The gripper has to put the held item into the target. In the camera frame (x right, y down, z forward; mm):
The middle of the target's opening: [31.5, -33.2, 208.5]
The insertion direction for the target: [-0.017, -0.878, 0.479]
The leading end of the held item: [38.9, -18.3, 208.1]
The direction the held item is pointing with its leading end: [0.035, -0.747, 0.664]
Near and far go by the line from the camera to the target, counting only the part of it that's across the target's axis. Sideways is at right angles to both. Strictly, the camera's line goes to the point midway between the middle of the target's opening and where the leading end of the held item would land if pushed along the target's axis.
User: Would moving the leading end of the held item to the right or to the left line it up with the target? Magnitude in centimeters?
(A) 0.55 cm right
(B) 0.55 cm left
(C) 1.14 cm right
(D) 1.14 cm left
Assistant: B
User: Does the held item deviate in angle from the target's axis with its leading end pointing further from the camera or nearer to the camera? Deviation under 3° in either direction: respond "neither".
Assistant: further
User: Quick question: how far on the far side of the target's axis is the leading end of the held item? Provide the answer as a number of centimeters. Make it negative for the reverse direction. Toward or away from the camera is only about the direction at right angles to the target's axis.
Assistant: 0.81
